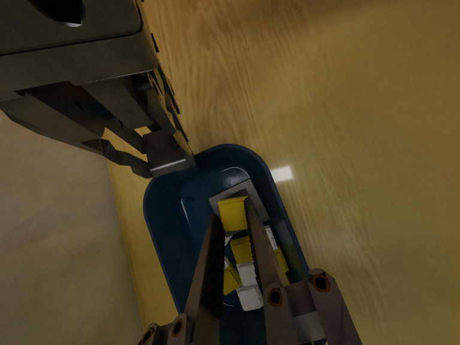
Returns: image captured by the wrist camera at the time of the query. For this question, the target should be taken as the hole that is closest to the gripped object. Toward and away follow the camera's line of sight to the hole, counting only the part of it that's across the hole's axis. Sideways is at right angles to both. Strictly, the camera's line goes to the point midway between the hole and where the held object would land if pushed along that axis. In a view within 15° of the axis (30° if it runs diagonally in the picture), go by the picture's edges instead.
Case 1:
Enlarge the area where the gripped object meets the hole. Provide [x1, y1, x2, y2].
[190, 150, 290, 250]
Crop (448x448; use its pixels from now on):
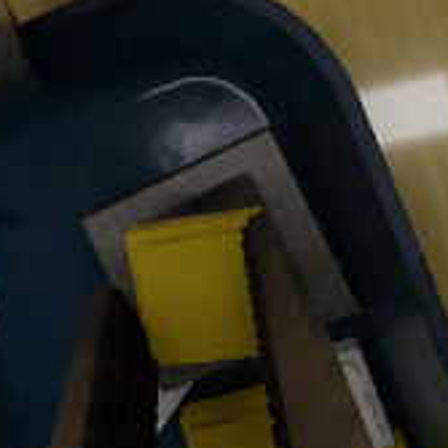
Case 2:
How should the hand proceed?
Roll the gripped object 16.3° counterclockwise, as seen from its tail end. Then guide it straight in.
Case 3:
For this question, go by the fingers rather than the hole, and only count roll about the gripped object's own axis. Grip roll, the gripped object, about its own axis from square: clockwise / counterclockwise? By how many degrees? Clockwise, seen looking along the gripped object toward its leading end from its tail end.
16.7° clockwise
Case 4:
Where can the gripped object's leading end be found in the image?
(208, 279)
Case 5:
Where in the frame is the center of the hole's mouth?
(220, 254)
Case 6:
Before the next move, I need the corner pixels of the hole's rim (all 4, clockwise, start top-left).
(138, 223), (248, 170), (306, 286), (192, 336)
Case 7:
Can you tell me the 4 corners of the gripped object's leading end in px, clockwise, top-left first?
(134, 224), (261, 206), (284, 336), (157, 350)
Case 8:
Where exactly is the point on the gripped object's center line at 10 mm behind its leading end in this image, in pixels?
(202, 293)
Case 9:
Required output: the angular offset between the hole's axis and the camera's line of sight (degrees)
15.4
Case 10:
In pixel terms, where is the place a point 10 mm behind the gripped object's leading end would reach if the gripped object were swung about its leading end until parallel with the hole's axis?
(202, 292)
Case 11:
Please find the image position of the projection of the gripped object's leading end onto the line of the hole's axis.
(206, 286)
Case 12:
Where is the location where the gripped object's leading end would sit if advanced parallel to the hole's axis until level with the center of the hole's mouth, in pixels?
(221, 248)
